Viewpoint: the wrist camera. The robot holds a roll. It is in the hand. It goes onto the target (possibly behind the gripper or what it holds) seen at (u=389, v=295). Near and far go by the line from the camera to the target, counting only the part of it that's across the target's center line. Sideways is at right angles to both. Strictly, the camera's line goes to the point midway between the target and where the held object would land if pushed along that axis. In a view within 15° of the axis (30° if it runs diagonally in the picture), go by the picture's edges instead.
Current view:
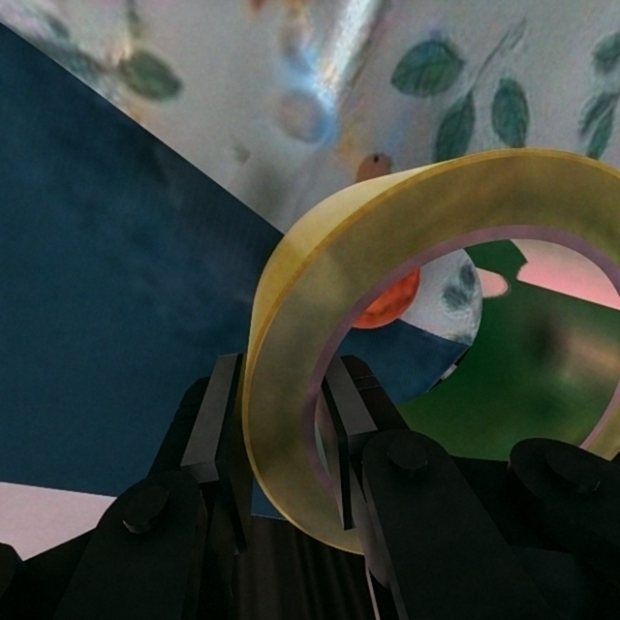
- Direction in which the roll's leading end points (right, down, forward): [-0.15, -0.34, 0.93]
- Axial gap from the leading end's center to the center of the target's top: 8.8 mm
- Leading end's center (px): (391, 325)
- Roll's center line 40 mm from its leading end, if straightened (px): (466, 399)
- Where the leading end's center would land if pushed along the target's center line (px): (380, 315)
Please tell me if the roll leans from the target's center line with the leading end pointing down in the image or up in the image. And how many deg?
Down, 1°
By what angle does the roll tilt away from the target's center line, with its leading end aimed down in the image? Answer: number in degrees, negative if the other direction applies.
1
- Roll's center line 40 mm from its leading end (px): (456, 387)
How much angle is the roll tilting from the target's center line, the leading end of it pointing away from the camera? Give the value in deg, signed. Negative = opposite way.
8
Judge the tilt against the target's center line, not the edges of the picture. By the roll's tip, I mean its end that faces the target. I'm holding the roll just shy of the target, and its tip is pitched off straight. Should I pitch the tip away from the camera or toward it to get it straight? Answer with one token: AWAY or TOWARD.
TOWARD
